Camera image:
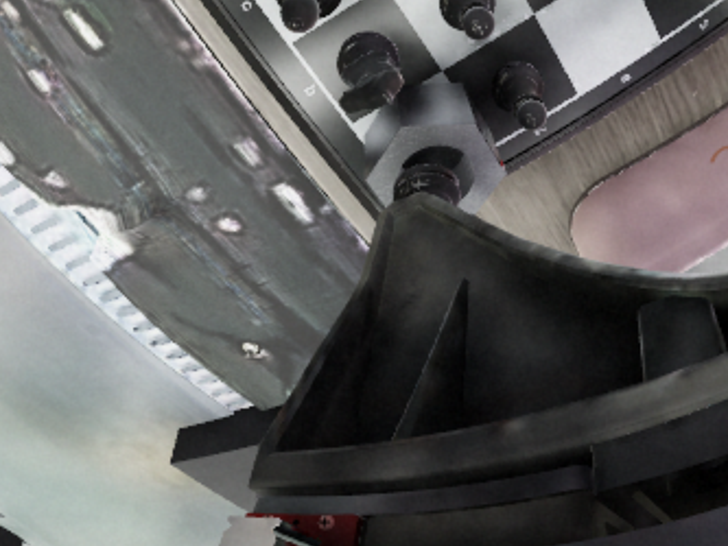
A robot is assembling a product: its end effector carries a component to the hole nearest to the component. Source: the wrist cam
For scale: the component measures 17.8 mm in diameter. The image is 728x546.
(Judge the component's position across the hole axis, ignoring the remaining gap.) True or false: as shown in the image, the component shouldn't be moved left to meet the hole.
True

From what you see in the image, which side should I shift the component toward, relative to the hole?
The right

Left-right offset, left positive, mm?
3.3 mm

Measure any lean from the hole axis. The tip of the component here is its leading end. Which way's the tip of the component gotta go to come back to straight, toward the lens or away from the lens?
Away

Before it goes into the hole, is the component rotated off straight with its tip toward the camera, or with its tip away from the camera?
It's rotated with its tip toward the camera.

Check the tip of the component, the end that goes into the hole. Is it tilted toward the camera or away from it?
Toward the camera
